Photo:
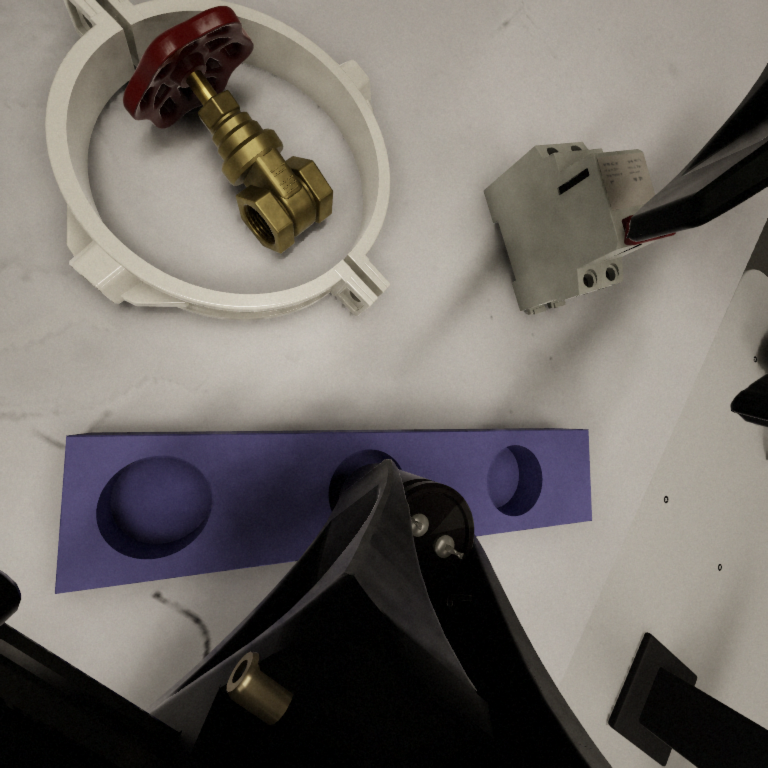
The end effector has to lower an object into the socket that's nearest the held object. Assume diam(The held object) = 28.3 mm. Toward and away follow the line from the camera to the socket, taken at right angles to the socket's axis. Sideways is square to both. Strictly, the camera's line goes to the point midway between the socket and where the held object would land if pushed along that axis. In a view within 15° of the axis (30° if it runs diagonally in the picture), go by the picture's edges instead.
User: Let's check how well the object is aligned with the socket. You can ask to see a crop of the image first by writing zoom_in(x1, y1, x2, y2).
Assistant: zoom_in(280, 400, 470, 590)
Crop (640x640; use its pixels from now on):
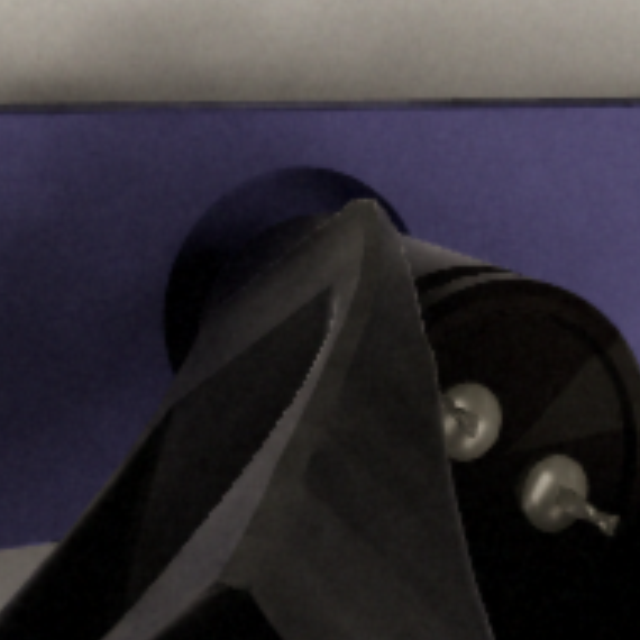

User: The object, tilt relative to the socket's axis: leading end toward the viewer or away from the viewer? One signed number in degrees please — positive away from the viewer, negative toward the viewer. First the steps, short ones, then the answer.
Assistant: Leading end at (313, 335)
50 mm back along its center line: (517, 461)
If it were straight, that would be at (531, 458)
The difference has a component of 11.7 px toward the viewer
At about 10.72 px/mm, that's 11.7 / 10.72 = 1.1 mm
Its rear end leans asin(1.1 / 50) = 1° that way, so its leading end points away from the viewer
Answer: 1

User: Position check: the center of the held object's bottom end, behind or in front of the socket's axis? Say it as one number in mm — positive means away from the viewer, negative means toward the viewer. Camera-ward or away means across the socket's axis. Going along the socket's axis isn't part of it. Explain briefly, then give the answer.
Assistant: Leading end at (313, 335), socket at (299, 307)
Gap along the axis ≈ 0.3 mm
Pushed straight in, it lands at (312, 334)
Its miss has a component of 23.7 px away from the viewer
Scale that way ≈ 7.92 px/mm
Offset = 23.7 / 7.92 = 3.0 mm
Answer: 3.0

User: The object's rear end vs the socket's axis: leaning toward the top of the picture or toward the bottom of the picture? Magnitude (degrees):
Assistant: down, 1 degree

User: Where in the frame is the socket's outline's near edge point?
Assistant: (182, 243)

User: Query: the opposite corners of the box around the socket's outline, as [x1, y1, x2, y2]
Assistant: [163, 166, 424, 450]

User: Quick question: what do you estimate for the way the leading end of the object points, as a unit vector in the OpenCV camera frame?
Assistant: [-0.36, 0.08, 0.93]

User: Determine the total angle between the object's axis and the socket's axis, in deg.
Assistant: 2 degrees
